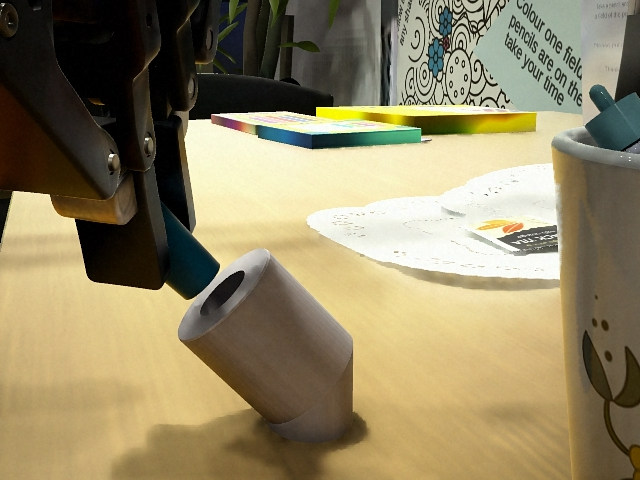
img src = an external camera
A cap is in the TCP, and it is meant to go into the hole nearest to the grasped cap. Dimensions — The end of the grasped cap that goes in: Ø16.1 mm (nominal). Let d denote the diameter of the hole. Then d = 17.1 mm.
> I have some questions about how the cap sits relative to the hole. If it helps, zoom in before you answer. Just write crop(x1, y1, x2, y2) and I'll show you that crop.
crop(150, 220, 270, 340)
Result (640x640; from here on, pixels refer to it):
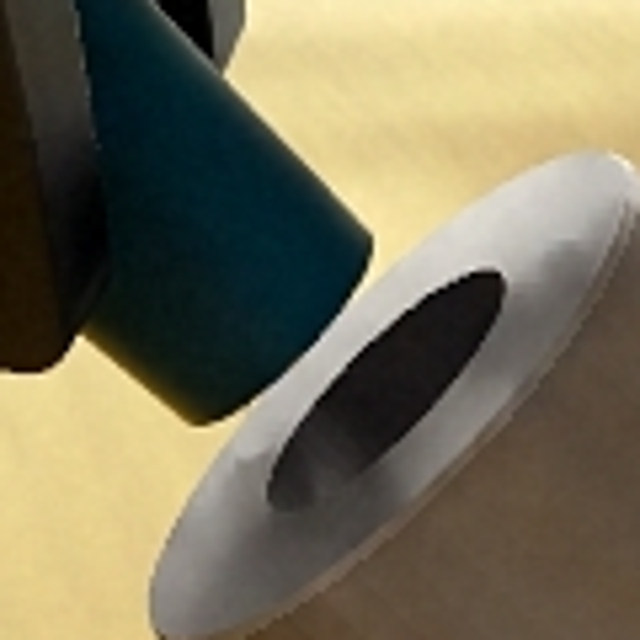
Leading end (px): (284, 332)
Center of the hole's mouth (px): (385, 388)
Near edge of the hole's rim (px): (419, 421)
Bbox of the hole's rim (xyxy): [266, 269, 504, 511]
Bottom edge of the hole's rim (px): (269, 507)
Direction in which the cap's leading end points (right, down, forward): [0.67, 0.68, 0.30]
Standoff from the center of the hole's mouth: 5.7 mm
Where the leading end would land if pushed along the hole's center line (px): (359, 404)
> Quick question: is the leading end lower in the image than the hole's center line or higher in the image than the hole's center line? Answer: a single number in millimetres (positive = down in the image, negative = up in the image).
1.5
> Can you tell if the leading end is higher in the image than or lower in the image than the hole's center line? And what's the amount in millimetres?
Lower, 1.5 mm
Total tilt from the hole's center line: 1 degree
